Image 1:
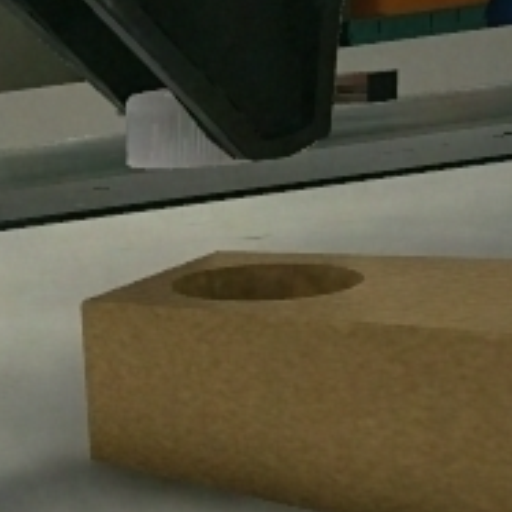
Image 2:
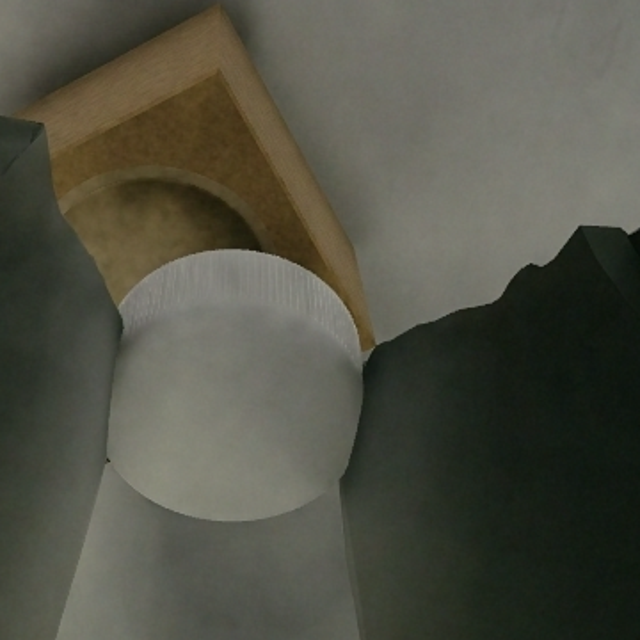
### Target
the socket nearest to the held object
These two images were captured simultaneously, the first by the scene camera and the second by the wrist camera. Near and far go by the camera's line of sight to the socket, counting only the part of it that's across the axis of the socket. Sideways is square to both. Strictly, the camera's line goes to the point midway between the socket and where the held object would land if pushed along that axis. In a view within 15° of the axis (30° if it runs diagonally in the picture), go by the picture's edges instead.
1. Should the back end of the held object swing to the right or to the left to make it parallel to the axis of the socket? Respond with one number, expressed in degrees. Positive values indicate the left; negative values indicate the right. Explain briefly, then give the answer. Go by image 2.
Leading end at [232, 360]
10 mm back along its center line: [231, 417]
If it were straight, that would be at [232, 417]
The difference has a component of 1.8 px to the left
At about 9.82 px/mm, that's 1.8 / 9.82 = 0.2 mm
Its back end leans asin(0.2 / 10) = 1° that way, so its leading end points to the right
Answer: -1

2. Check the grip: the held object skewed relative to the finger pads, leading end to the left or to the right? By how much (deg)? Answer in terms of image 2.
left, 1°

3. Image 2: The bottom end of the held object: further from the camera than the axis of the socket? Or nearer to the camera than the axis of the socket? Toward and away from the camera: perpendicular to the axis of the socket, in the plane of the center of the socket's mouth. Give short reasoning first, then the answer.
Image 2: leading end at [232, 360], socket at [154, 280]
Image 1: leading end at [215, 156], socket at [263, 280]
Let g be the gap along the axis, d the offset away from image 2's camera, and s the offset to the right in image 2
s ≈ 9.8 mm
In image 2 it looks 7.7 mm out along the axis: 0.52 g + 0.85 d - 0.06 s = 7.7
In image 1 it looks 21.1 mm out along the axis: 0.98 g + 0.11 d + 0.18 s = 21.1
Solving: g = 20.0 mm, d = -2.5 mm
Answer: nearer

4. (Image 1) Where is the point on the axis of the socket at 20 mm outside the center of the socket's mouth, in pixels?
[261, 155]

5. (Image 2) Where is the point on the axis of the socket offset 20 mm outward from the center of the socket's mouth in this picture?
[143, 372]

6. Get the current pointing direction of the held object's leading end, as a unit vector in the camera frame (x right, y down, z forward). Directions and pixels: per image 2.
[0.00, -0.50, 0.87]

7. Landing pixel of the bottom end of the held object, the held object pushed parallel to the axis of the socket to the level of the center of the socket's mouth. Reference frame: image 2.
[231, 269]

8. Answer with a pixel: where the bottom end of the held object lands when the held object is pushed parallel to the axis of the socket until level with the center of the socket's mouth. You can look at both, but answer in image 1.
[218, 274]
